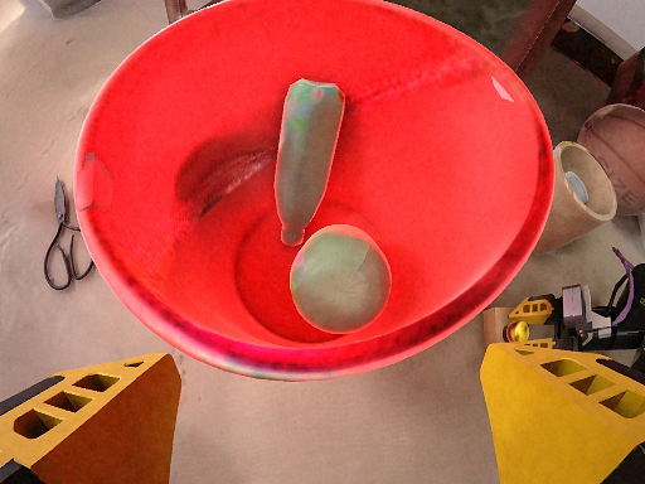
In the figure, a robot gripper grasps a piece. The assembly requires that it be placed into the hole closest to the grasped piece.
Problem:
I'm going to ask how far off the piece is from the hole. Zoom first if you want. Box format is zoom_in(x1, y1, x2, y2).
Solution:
zoom_in(440, 270, 570, 400)
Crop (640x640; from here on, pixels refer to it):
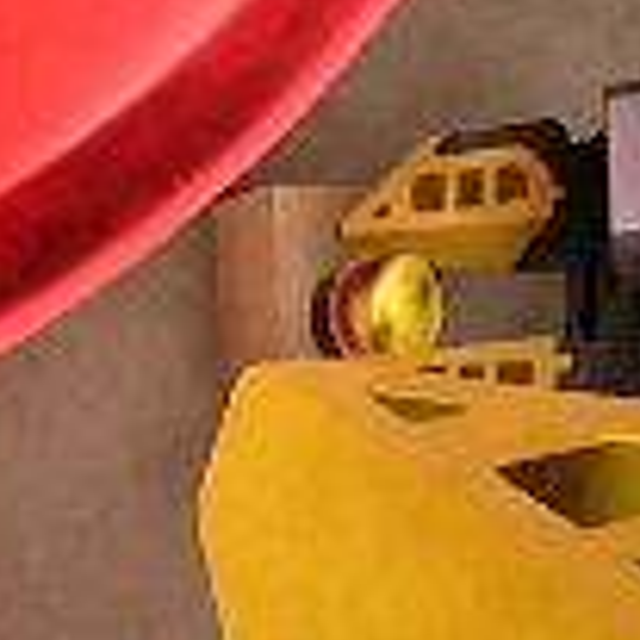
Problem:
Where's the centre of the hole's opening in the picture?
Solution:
(353, 318)
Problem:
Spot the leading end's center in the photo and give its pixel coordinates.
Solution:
(367, 312)
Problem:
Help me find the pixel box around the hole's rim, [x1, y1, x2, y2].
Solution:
[309, 263, 395, 374]
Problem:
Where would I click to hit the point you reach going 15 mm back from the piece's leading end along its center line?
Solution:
(406, 306)
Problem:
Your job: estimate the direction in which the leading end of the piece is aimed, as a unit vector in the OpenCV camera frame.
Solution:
[-0.24, 0.32, 0.91]
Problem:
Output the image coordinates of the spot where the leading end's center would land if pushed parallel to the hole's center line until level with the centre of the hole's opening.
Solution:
(345, 318)
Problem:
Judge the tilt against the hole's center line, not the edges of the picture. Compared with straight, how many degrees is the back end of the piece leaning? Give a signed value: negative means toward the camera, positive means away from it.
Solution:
+9°
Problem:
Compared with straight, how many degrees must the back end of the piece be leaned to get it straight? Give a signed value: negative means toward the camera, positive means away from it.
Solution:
-9°
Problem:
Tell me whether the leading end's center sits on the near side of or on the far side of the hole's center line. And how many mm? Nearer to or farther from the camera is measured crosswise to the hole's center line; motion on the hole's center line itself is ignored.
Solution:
Can't tell exactly from this view: probably between 9 mm to the near side and 2 mm to the far side. A closer look or another angle would help.
